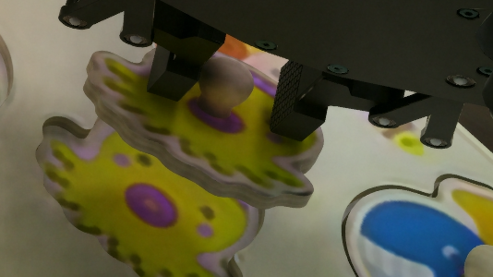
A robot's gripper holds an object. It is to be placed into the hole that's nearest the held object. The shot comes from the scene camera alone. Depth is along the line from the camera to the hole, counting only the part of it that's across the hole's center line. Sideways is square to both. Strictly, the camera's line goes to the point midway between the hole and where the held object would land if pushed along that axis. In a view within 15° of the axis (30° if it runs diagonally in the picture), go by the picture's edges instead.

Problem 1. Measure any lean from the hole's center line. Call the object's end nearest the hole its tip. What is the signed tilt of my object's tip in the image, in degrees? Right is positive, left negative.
7.3°

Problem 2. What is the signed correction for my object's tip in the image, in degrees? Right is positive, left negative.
-7.3°

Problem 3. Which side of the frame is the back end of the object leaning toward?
Left

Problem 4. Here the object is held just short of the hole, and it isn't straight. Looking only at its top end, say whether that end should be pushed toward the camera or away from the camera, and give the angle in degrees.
Toward the camera, 11.4°

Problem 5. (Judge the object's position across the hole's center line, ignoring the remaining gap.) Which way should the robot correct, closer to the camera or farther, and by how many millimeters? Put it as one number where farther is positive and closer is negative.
+3.3 mm

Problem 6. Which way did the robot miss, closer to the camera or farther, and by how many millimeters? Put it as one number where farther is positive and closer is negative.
-3.3 mm

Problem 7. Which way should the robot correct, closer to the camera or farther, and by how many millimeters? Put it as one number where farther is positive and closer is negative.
+3.3 mm
